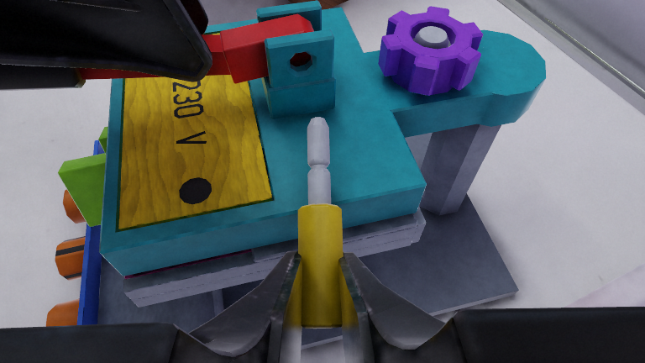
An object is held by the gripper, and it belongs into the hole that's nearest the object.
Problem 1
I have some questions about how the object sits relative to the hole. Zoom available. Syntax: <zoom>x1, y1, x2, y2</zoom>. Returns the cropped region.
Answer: <zoom>210, 50, 410, 250</zoom>
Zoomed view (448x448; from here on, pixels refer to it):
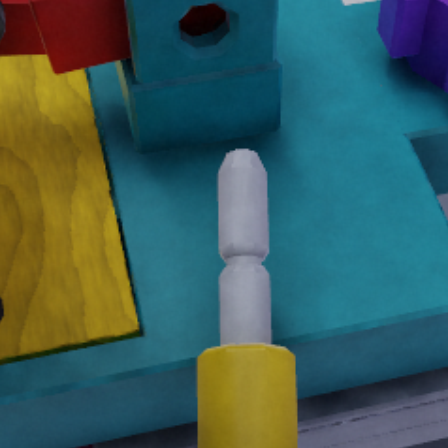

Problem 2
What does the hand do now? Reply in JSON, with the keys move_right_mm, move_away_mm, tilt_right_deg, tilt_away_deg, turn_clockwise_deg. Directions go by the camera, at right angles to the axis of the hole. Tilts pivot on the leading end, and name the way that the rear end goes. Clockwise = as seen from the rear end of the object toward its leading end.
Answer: {"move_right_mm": 0.5, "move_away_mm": 0.9, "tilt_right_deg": 15, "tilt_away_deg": -18, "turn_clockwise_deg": 0}

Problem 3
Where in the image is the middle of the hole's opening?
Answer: (206, 30)

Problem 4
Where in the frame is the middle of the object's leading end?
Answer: (241, 154)

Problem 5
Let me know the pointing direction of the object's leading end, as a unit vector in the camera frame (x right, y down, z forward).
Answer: [-0.02, -0.97, 0.25]

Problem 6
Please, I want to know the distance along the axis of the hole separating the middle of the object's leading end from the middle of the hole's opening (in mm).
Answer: 33 mm

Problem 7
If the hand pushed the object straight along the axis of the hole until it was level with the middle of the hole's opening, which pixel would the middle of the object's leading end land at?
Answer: (202, 27)
